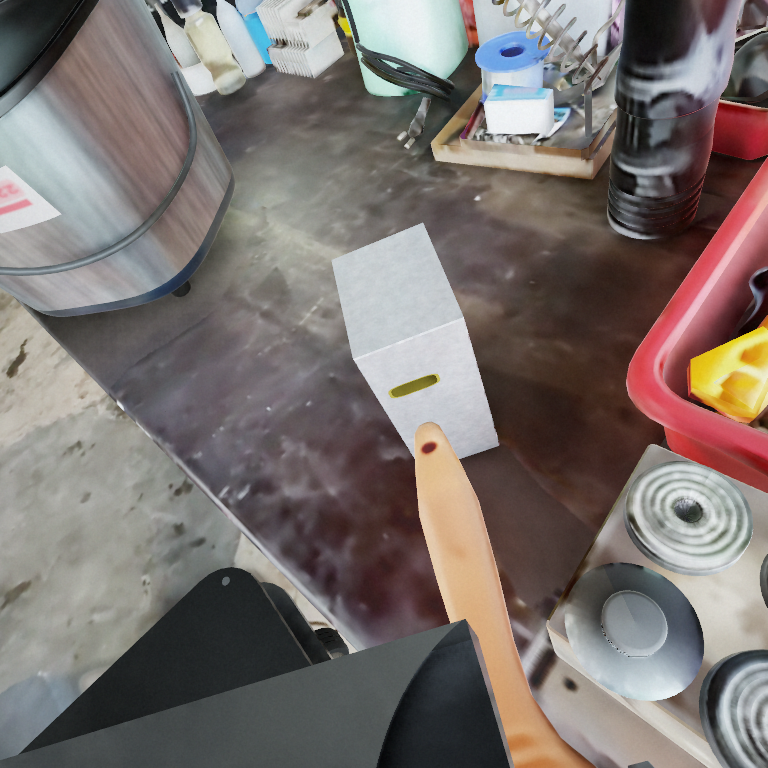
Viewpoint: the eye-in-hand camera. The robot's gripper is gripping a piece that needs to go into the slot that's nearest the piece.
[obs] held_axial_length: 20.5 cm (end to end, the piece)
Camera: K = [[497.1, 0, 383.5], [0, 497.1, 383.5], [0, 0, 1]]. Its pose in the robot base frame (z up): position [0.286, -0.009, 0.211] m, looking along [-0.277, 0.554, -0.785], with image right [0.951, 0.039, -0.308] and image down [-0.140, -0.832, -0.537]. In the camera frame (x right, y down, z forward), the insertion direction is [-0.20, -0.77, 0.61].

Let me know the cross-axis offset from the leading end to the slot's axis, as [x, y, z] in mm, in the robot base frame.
[0.3, 0.1, 2.9]

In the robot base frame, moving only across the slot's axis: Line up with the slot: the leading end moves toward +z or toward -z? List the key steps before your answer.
Move to the right ≈ 0.0 mm, along [0.96, 0.25, -0.09]
Move away from the viewer ≈ -2.9 mm, along [-0.09, -0.02, -1.00]
z: 0.0 × -0.09 + -2.9 × -1.0 = 2.9 mm
So: +z

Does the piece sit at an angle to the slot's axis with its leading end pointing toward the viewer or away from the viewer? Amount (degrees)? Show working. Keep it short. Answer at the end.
If it were straight, the piece would be seen about 59° from end-on
It's seen about 42° from end-on
Its tail end leans 59 - 42 = 17° toward the viewer, so its leading end points away from the viewer
So: 17 deg away

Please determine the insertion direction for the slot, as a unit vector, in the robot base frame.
[-0.25, 0.97, 0.00]

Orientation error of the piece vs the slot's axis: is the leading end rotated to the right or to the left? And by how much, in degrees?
1 deg right

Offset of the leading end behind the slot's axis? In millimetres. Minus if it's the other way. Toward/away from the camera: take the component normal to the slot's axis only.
2.9

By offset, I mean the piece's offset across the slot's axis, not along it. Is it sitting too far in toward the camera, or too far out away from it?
Too far out away from it
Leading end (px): (426, 425)
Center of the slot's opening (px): (414, 386)
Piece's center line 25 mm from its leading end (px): (437, 468)
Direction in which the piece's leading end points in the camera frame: [-0.11, -0.58, 0.80]
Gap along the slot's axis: 18.9 mm
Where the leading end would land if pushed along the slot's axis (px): (415, 389)
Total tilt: 16 deg
